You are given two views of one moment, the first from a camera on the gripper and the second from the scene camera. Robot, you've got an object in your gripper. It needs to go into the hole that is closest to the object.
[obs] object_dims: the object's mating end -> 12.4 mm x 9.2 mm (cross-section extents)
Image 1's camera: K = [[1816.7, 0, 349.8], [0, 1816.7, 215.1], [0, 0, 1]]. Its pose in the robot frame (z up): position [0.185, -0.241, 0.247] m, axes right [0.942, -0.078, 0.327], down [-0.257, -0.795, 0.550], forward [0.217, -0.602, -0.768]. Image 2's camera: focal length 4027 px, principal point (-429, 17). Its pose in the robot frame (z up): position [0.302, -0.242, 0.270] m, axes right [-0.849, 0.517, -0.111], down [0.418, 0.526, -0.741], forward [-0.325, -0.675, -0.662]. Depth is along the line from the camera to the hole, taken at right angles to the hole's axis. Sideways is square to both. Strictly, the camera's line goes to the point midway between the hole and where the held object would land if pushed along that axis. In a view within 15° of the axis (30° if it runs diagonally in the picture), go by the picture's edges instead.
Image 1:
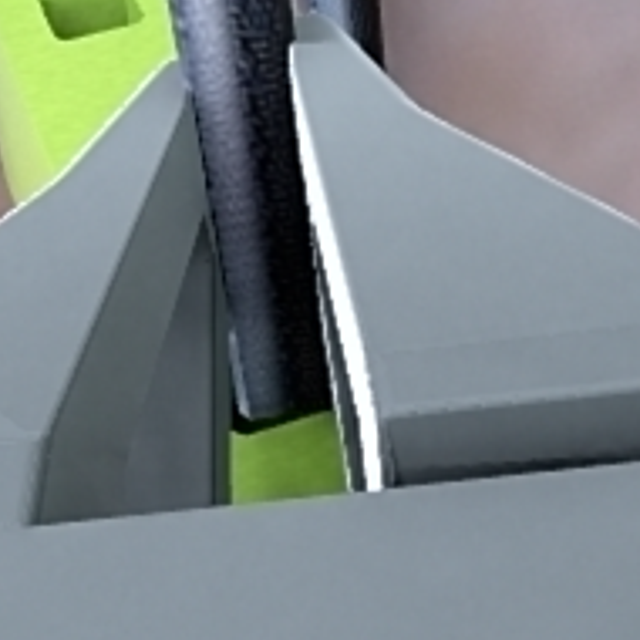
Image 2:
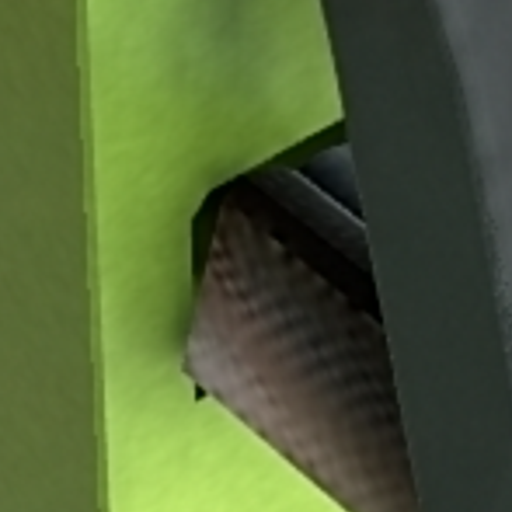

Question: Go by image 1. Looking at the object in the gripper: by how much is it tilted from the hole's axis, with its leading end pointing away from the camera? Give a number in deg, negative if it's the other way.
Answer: 1.5

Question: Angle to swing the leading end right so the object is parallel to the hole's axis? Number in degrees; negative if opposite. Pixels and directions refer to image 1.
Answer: -0.6

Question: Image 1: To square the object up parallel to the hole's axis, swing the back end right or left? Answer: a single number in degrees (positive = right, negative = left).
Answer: 0.6

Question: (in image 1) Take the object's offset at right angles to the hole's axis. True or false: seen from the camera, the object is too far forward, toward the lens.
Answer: True

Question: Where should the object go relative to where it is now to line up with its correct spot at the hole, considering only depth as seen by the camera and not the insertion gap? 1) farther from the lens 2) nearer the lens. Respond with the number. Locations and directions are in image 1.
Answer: 1

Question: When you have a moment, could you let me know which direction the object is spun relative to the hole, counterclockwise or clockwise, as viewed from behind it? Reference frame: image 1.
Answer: Clockwise
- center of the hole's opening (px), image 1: (269, 372)
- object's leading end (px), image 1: (288, 370)
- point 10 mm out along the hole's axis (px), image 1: (257, 289)
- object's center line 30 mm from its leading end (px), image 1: (250, 106)
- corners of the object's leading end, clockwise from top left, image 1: (238, 333), (335, 323), (341, 410), (239, 420)
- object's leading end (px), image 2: (274, 253)
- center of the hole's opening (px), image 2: (283, 253)
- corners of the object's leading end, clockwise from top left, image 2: (227, 177), (369, 136), (319, 325), (181, 370)
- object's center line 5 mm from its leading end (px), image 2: (341, 309)
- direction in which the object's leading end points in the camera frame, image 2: [-0.53, -0.50, 0.68]
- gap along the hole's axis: 0.12 cm
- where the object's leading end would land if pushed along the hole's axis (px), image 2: (260, 240)
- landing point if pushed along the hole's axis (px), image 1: (290, 380)

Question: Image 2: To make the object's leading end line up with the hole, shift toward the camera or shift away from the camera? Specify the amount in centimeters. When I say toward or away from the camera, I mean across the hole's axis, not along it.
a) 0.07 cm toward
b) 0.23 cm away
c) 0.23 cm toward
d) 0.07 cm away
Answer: b
